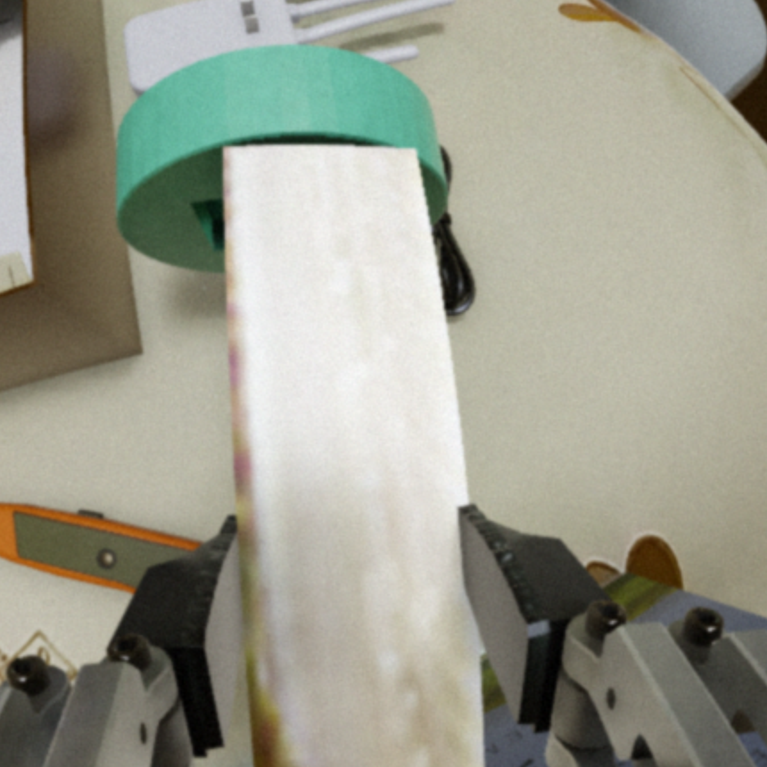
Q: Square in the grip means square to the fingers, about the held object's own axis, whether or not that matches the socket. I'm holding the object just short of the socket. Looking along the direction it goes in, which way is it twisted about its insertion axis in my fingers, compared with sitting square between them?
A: Clockwise
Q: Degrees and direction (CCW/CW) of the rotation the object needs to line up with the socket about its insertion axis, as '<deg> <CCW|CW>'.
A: 7.4 CCW
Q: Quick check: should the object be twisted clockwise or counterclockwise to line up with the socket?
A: counterclockwise
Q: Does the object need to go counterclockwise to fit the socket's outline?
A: Yes
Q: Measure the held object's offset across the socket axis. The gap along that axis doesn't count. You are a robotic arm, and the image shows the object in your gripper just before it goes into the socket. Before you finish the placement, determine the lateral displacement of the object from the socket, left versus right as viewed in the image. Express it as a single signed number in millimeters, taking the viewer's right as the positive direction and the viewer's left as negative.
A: +9.5 mm
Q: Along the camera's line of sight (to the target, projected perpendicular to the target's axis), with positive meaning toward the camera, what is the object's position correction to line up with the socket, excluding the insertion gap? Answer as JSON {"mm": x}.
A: {"mm": -33.5}
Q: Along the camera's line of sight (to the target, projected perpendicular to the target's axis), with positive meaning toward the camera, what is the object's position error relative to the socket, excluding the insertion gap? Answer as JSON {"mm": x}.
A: {"mm": 33.5}
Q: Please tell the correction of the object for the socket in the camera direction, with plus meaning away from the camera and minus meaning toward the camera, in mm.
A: +33.5 mm
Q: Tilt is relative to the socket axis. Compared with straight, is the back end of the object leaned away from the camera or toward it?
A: Toward the camera
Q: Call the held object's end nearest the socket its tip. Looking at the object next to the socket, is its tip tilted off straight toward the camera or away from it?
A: Its tip is tilted off away from the camera.
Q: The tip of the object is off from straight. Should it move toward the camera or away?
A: toward
